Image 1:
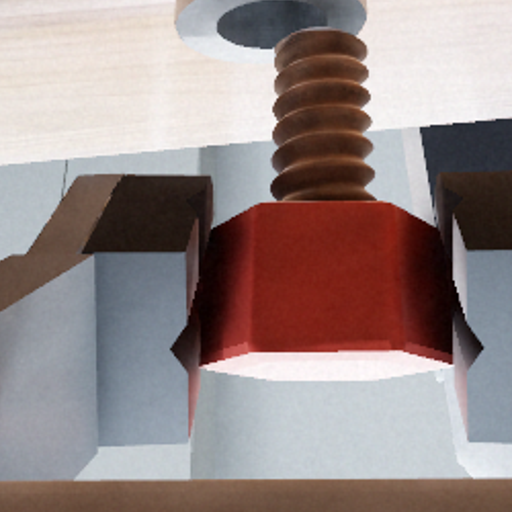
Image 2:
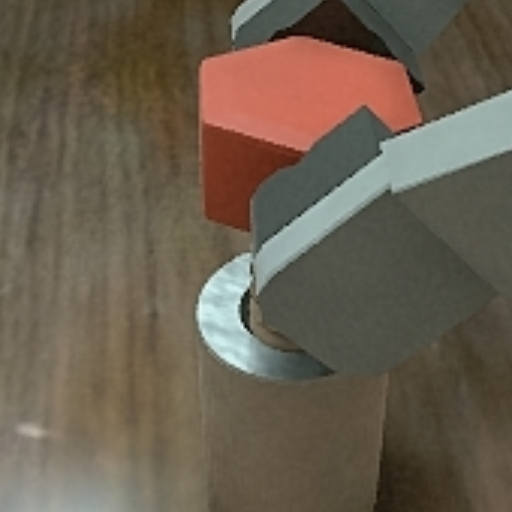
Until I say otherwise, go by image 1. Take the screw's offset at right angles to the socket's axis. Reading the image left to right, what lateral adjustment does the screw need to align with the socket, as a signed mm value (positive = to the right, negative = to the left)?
-6.3 mm

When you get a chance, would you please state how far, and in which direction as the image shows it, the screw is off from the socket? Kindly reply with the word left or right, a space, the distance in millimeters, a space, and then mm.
right 6.3 mm

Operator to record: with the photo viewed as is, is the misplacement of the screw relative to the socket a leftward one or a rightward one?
Rightward

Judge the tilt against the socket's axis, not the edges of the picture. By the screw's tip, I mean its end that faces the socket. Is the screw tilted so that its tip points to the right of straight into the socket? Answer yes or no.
yes

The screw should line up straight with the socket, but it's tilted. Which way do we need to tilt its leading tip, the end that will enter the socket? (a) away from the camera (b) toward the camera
b
